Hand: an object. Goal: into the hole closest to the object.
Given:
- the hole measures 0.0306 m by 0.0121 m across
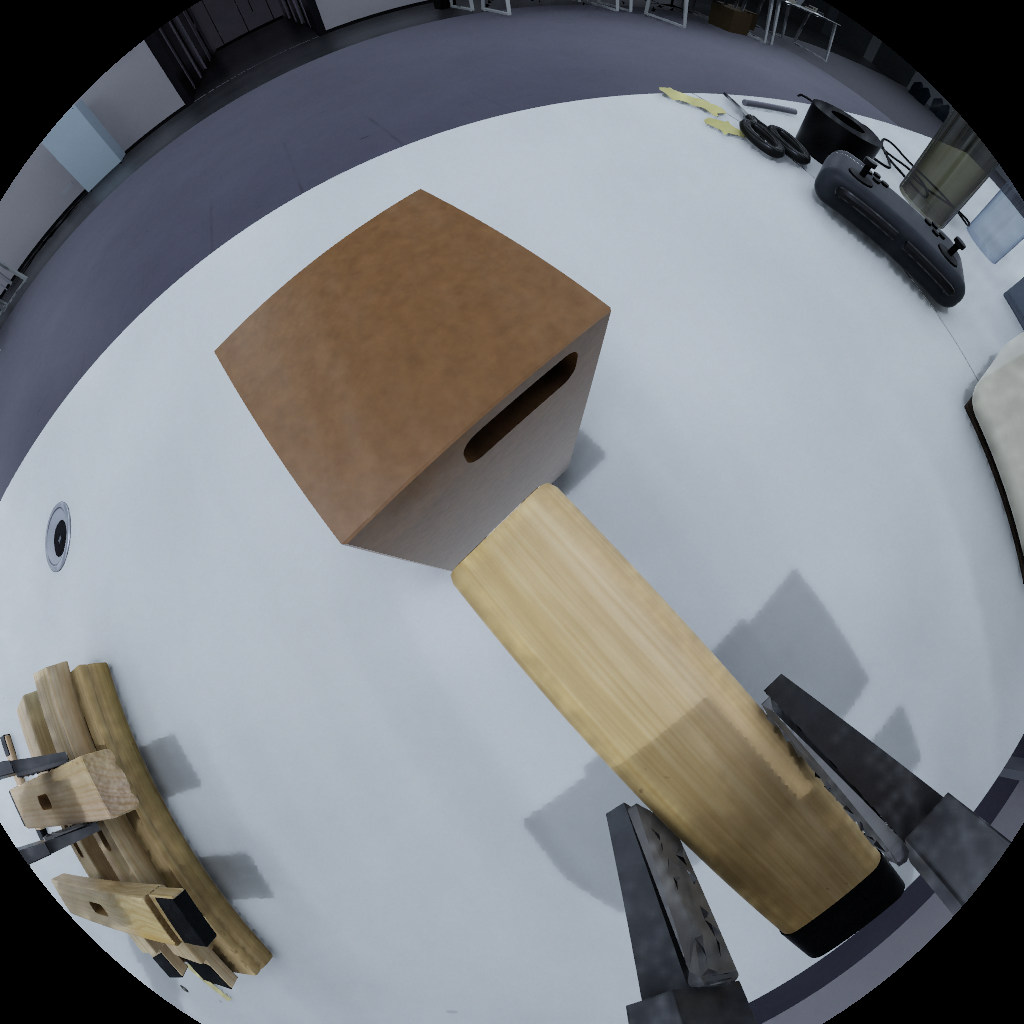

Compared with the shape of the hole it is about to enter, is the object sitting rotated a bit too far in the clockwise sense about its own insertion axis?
No
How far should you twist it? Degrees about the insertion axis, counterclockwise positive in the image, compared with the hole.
-10.9
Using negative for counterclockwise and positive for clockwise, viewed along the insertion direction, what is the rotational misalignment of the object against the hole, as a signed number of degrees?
-10.9°
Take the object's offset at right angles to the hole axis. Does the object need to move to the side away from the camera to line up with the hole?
No
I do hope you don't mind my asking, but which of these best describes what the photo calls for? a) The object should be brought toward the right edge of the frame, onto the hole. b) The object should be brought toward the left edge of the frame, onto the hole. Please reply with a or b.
a
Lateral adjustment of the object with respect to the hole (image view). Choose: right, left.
Right
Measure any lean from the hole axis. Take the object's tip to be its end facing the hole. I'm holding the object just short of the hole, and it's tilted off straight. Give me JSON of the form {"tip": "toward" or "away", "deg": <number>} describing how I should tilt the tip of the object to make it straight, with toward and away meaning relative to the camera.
{"tip": "toward", "deg": 10.1}
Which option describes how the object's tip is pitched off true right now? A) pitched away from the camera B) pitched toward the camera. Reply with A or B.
A
